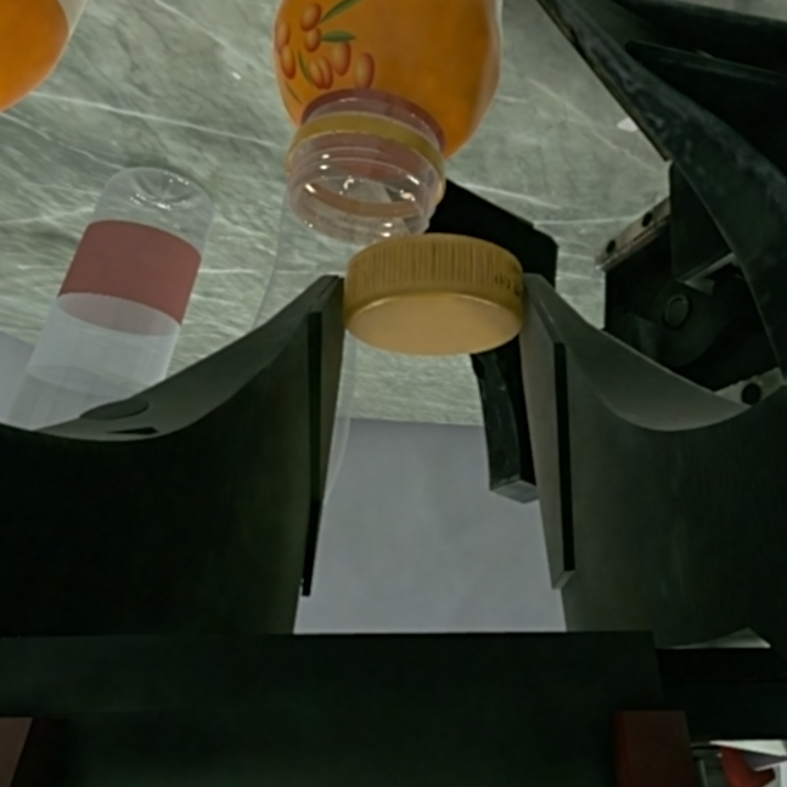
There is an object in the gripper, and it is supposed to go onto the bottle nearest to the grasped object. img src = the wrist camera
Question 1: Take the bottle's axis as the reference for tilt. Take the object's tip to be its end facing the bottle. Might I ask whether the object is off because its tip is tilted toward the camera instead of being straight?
No
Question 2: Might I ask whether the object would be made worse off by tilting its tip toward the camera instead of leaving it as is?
No
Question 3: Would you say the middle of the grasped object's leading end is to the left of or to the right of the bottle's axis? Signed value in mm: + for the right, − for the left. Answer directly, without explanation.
+20
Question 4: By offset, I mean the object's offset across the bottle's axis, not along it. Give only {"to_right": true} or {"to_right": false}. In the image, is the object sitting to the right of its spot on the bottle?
{"to_right": true}
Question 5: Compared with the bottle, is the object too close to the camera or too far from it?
Too close
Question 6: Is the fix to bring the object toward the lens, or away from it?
Away from the lens, 6 mm.
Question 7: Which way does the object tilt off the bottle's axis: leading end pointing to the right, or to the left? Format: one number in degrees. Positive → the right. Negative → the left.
-5
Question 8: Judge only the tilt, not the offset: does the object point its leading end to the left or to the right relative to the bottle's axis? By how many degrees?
5° left
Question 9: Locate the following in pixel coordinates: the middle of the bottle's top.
(358, 214)
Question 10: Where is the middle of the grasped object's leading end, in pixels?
(434, 276)
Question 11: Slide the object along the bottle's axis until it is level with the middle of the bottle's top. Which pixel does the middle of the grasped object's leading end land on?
(441, 216)
